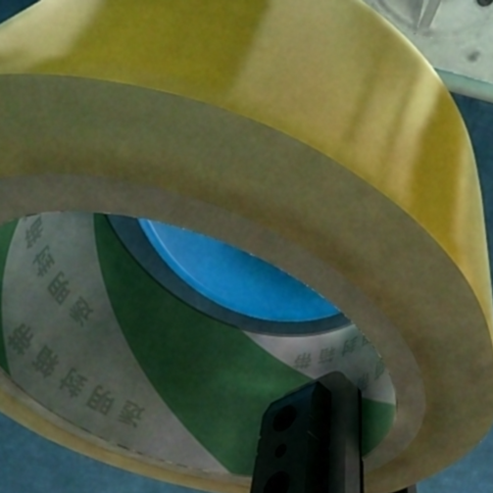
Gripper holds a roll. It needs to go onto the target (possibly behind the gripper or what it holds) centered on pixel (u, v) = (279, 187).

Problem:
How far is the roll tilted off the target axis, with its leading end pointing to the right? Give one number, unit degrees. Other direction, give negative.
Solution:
8
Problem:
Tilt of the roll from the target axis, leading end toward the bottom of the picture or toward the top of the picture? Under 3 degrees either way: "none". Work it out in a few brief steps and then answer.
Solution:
Leading end at (256, 233)
30 mm back along its center line: (218, 325)
If it were straight, that would be at (230, 281)
The difference has a component of 49.1 px toward the bottom of the picture
At about 4.76 px/mm, that's 49.1 / 4.76 = 10.3 mm
Its rear end leans asin(10.3 / 30) = 20° that way, so its leading end points toward the top of the picture
So: up
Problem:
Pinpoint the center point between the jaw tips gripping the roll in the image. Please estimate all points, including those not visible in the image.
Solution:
(344, 436)
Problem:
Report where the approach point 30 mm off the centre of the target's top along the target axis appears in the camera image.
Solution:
(267, 210)
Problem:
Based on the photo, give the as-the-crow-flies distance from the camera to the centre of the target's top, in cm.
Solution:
16.4 cm
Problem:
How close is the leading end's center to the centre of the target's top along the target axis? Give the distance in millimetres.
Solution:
Unclear when looking along the axis: roughly 45 to 63 mm. A look from the side would help.
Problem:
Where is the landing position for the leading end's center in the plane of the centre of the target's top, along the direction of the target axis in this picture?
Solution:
(280, 188)
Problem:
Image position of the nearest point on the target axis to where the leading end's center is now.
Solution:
(255, 231)
